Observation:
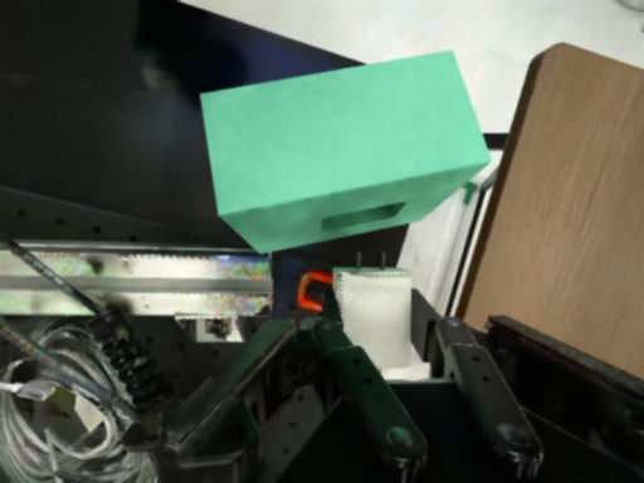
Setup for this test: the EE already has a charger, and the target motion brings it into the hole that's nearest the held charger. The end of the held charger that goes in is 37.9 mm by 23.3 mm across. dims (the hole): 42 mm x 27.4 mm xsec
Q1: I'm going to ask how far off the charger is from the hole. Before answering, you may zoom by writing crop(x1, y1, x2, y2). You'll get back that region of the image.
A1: crop(290, 180, 500, 390)
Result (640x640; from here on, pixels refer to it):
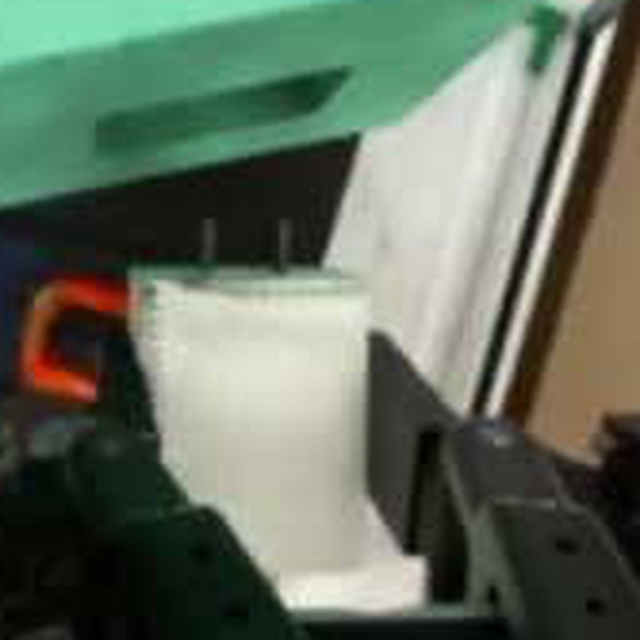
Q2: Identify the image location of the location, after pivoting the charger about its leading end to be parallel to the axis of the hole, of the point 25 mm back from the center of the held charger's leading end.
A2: (280, 365)
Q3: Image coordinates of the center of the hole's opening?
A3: (216, 115)
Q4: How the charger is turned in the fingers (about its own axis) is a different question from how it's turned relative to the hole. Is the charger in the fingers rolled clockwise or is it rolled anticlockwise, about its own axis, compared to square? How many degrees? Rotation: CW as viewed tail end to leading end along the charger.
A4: 0.4° clockwise
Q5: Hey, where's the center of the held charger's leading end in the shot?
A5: (244, 220)
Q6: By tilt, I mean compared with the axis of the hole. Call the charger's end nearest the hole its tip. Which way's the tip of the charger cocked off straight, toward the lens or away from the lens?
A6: Toward
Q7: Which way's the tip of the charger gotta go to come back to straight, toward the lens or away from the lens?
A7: Away
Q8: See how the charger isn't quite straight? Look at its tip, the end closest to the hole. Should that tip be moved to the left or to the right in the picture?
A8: Left
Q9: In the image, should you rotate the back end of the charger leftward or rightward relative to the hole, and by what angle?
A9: Rightward, 14.4°
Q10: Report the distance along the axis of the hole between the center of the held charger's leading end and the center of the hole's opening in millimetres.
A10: 17 mm
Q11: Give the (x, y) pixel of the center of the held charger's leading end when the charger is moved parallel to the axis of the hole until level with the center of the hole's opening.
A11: (220, 125)
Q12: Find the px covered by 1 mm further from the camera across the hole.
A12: 1.5
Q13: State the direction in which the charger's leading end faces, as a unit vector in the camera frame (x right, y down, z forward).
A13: [0.01, -1.00, 0.00]
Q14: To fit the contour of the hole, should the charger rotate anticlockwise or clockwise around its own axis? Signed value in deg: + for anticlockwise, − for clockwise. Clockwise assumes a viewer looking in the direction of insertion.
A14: 1.2
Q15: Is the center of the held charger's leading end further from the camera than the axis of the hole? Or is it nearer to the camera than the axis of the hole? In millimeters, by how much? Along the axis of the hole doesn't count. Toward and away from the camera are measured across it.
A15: Hard to tell from this view: probably between 1 mm nearer and 10 mm further. A closer look or another angle would help.
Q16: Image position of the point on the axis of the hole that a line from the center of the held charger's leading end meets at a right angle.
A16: (241, 214)
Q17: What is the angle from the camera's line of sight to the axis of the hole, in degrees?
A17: 75.8
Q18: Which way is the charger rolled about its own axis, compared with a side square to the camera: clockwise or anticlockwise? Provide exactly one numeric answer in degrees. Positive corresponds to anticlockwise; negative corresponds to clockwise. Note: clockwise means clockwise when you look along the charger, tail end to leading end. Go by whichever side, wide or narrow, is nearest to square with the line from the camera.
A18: -12.3
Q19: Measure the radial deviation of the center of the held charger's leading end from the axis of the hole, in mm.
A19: 8
